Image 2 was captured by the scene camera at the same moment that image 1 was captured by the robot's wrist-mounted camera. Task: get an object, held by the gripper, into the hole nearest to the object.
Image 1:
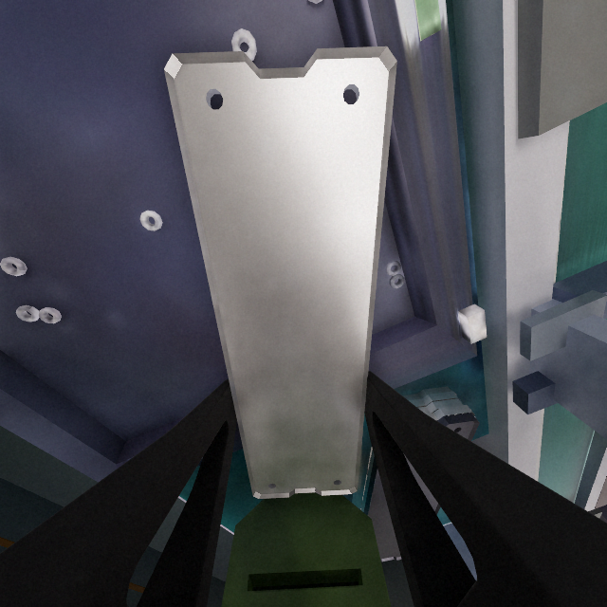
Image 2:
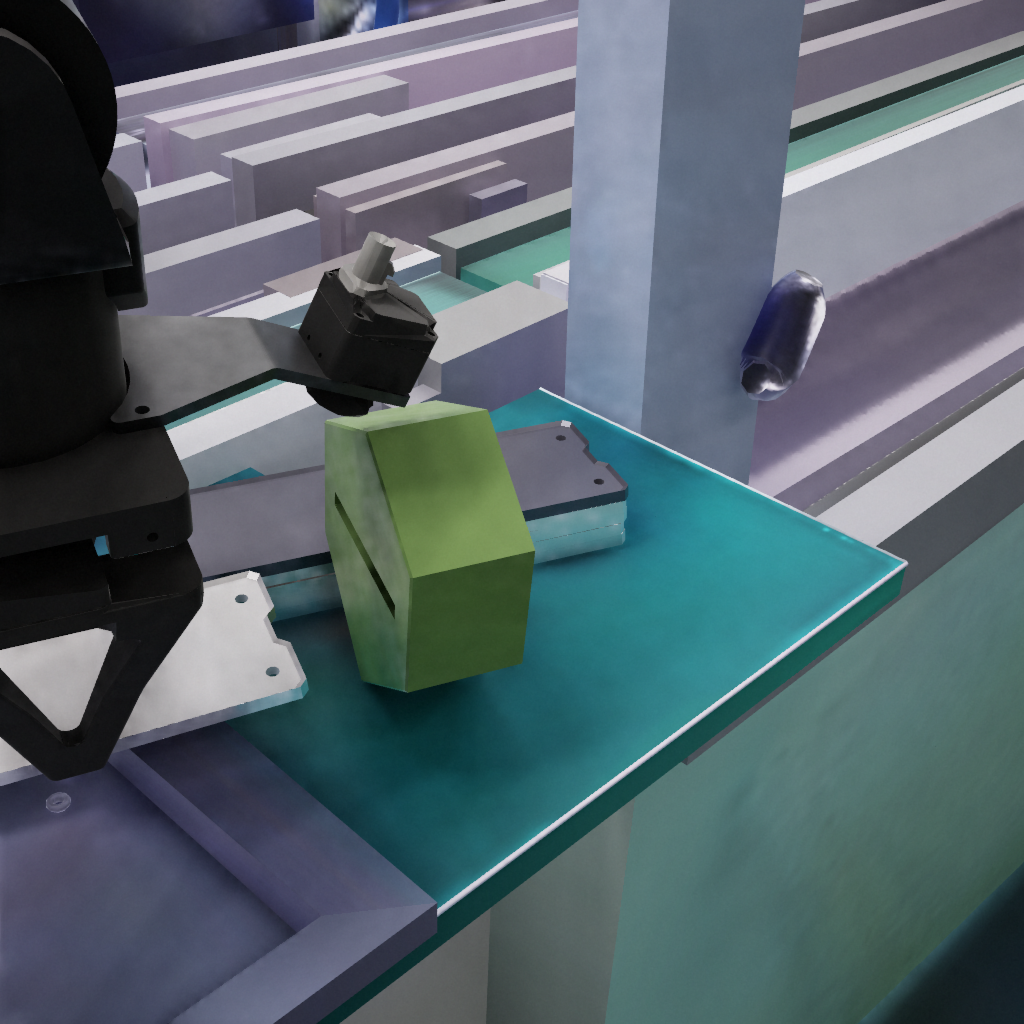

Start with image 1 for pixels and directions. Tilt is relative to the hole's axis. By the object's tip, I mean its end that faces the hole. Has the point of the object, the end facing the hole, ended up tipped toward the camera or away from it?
Toward the camera
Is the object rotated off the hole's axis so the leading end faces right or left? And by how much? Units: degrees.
0.3° right
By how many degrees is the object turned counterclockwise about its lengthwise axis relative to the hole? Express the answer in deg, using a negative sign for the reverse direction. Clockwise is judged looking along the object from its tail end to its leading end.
0.0
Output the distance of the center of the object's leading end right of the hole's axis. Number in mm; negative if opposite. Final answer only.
2.4
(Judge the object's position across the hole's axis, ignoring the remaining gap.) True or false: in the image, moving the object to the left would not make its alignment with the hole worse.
True
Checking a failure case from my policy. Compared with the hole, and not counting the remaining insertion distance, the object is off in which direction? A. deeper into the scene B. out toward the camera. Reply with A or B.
A
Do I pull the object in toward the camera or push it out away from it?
Pull it in toward the camera, 24.1 mm.
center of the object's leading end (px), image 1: (305,491)
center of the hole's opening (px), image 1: (305,579)
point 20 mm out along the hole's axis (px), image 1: (303,562)
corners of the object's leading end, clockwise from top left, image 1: (257,489), (353,484), (355,494), (256,499)
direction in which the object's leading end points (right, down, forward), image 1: [0.04, 0.91, 0.41]
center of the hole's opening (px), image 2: (363,552)
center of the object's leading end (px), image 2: (283,629)
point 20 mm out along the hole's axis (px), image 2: (295,567)
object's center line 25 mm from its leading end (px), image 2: (198,652)
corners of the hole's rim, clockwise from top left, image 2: (334,490), (395,605), (394,619), (334,504)
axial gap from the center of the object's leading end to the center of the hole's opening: 23.6 mm
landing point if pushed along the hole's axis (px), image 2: (360,611)
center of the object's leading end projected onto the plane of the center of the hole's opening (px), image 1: (306,514)
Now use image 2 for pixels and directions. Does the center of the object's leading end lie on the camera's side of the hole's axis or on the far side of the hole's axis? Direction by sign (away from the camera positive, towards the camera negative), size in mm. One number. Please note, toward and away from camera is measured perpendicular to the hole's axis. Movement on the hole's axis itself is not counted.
17.8
